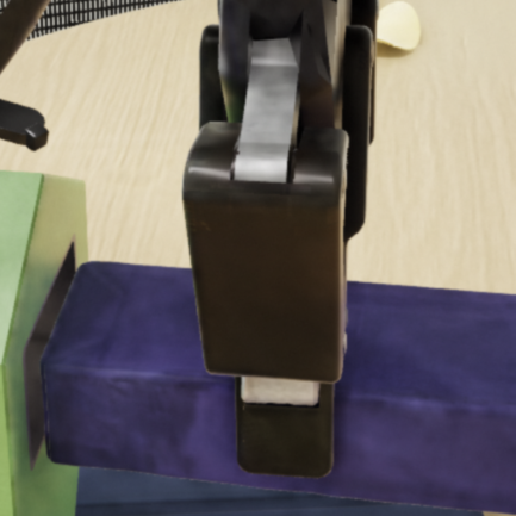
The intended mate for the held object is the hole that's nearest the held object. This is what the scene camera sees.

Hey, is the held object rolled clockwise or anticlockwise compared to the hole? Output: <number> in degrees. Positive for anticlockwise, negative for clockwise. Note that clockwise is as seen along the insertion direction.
0

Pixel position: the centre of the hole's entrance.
(54, 345)

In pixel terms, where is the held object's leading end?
(60, 356)

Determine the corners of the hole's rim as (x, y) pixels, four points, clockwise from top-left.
(74, 236), (78, 341), (32, 465), (24, 351)

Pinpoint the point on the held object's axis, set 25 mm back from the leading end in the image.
(157, 365)

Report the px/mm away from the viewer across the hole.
0.8

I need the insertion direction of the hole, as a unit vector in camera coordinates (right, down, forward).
[-0.98, -0.06, 0.17]

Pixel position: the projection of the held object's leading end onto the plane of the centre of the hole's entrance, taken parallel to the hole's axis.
(52, 355)

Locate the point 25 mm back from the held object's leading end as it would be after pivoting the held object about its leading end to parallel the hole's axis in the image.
(158, 365)
